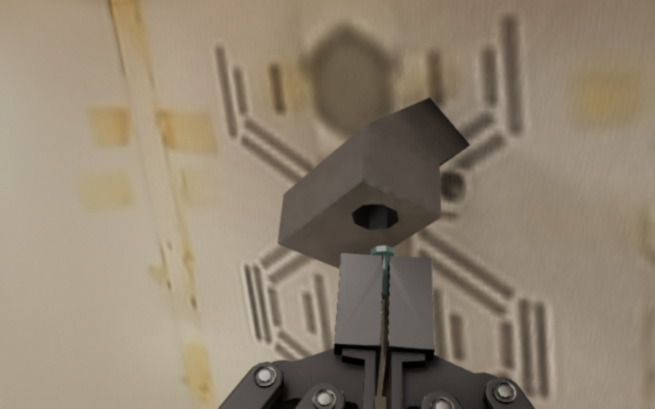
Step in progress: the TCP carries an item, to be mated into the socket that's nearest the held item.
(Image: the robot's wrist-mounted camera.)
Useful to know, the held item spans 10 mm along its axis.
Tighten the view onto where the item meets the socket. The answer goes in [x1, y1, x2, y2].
[340, 190, 470, 320]
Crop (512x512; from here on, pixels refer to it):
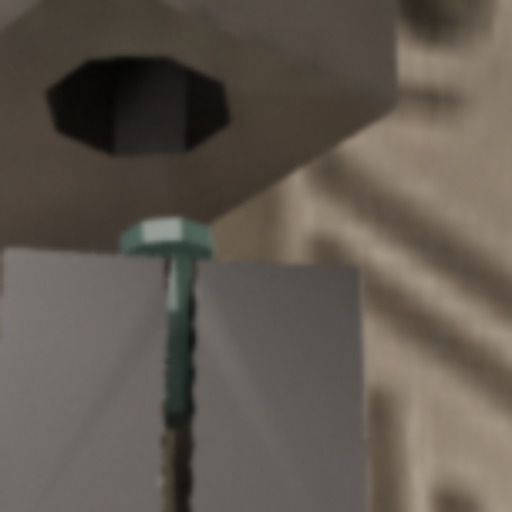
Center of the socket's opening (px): [138, 107]
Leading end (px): [166, 231]
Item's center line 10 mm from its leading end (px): [175, 420]
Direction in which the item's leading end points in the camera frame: [0.00, -0.87, 0.50]
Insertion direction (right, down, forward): [0.07, -0.82, 0.56]
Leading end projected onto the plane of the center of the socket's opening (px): [169, 111]
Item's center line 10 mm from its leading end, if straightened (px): [161, 412]
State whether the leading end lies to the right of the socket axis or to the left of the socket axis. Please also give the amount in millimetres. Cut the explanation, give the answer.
Right, 2 mm
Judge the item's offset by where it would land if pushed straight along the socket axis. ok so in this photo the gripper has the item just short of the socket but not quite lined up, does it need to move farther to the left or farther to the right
farther to the left
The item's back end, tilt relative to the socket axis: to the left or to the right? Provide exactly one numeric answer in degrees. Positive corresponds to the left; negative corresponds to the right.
-3.9
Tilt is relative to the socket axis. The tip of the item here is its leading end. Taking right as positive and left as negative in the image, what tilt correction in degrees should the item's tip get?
3.9°
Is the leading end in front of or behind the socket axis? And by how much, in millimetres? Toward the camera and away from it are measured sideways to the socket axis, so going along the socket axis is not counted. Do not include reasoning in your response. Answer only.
0 mm
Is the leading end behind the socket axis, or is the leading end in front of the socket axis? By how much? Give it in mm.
0 mm
